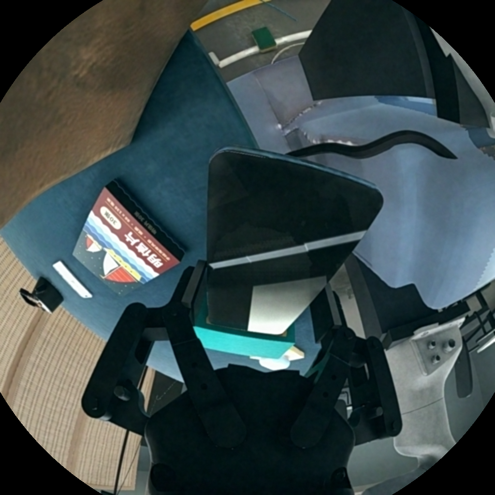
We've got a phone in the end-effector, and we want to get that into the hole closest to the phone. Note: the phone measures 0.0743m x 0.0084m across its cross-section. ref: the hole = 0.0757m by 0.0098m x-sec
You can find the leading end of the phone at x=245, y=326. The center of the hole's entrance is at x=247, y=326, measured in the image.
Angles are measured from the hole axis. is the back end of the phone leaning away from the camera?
no

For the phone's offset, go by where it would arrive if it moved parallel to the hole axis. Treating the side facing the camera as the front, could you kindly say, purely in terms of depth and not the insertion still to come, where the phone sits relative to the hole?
In front of it

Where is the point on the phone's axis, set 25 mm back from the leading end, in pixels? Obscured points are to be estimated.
x=249, y=317

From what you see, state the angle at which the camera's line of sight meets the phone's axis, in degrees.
21

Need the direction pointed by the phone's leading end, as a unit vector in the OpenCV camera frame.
[-0.15, 0.67, 0.73]

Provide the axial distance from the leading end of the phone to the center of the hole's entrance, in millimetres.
2

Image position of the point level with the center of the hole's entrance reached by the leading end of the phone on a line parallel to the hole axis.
x=245, y=327
